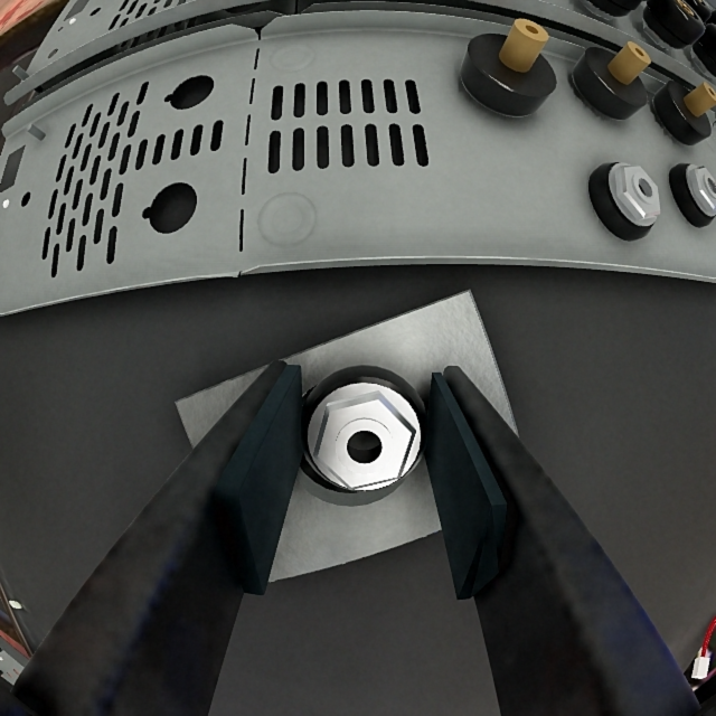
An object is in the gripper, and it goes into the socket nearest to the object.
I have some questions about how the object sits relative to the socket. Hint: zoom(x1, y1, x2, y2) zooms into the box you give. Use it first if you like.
zoom(240, 250, 520, 530)
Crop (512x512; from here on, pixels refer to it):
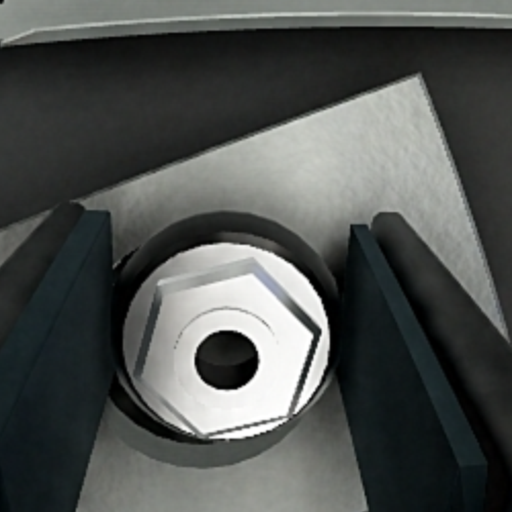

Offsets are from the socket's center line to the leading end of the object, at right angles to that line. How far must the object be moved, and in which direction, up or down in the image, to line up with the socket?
4.7 mm down

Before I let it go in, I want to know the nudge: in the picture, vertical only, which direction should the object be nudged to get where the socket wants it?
Down

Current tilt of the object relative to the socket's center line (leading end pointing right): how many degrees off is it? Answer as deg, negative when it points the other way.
1

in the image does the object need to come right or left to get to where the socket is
left

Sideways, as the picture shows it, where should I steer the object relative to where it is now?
Further left

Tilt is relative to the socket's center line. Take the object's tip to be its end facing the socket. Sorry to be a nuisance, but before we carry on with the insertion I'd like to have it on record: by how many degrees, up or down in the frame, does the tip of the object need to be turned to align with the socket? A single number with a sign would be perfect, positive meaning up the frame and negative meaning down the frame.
-4°

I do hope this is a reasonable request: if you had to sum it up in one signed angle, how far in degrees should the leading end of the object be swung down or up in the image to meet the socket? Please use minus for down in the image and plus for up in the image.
-4°
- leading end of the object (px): (225, 323)
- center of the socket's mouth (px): (200, 355)
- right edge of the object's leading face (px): (339, 322)
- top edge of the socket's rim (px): (200, 230)
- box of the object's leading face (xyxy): [111, 210, 338, 427]
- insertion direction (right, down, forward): [-0.01, 0.00, 1.00]

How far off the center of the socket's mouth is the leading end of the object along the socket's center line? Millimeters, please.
Unclear when looking along the axis: about 0 to 6 mm. A side view would settle it.
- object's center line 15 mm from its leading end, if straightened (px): (229, 351)
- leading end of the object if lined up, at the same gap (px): (200, 359)
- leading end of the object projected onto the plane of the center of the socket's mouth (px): (225, 320)
